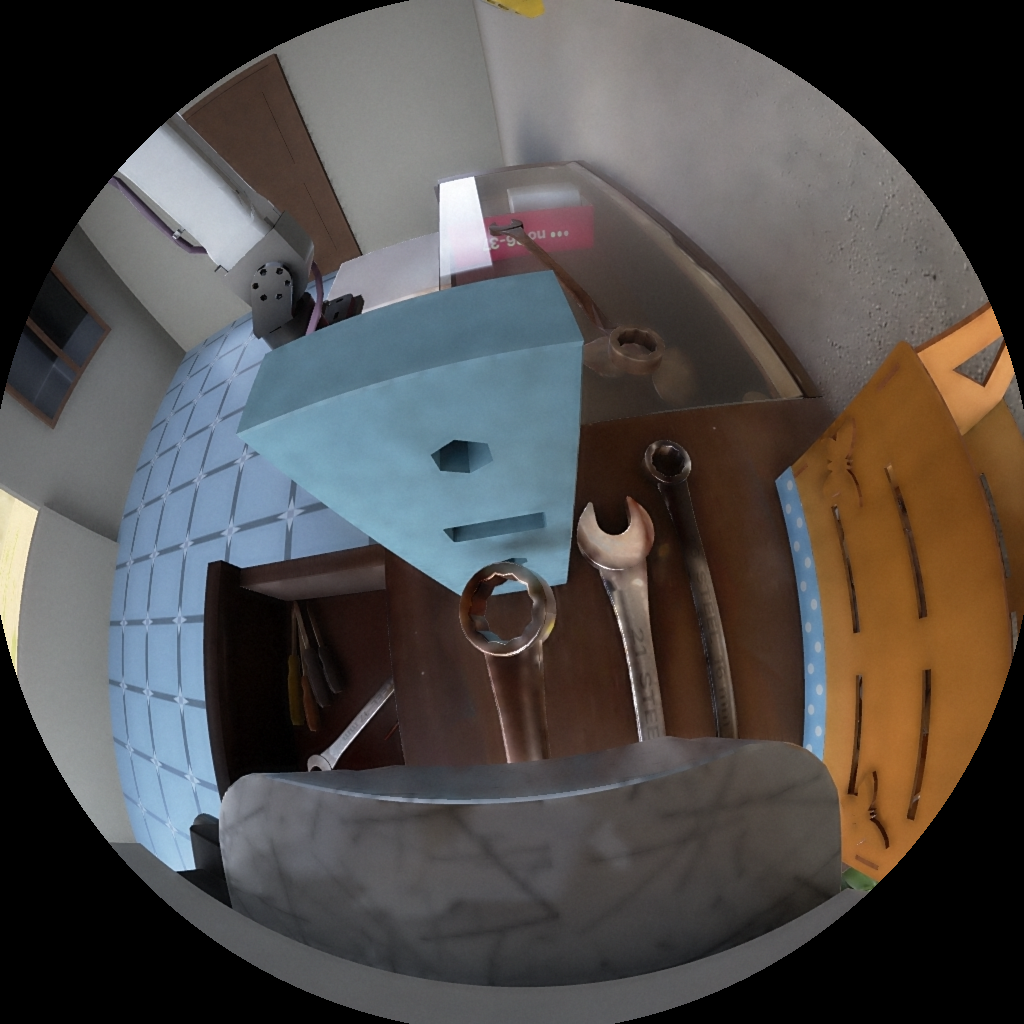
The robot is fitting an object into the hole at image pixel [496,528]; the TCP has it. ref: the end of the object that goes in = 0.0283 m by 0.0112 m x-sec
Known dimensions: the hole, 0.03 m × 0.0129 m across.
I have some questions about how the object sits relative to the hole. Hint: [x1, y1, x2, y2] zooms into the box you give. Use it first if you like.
[340, 460, 650, 770]
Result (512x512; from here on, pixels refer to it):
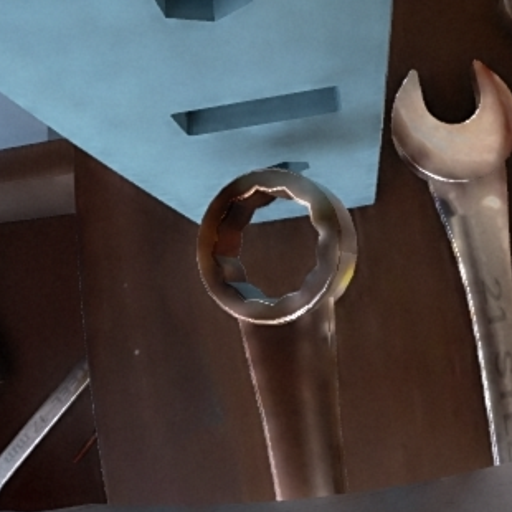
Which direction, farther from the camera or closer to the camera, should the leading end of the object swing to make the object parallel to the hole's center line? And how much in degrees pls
0°
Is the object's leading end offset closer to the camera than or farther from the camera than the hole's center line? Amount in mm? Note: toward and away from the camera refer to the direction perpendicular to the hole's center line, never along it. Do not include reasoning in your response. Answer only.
14.7 mm farther
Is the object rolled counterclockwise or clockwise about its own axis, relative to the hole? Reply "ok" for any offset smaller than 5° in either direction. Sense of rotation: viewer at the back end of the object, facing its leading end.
Counterclockwise
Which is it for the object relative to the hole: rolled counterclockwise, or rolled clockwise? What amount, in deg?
16° counterclockwise
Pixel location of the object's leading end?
[266, 174]
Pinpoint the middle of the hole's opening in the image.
[258, 112]
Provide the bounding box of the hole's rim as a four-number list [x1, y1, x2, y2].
[168, 84, 342, 136]
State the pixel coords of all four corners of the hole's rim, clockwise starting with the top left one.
[168, 114], [339, 84], [342, 110], [188, 136]
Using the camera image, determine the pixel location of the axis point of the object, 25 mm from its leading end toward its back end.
[283, 298]
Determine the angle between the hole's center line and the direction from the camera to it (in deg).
69
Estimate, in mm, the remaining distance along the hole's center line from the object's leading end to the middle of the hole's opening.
7.6 mm
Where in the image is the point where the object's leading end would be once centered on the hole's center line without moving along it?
[263, 152]
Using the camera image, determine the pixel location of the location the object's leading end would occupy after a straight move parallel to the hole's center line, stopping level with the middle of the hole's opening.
[261, 138]
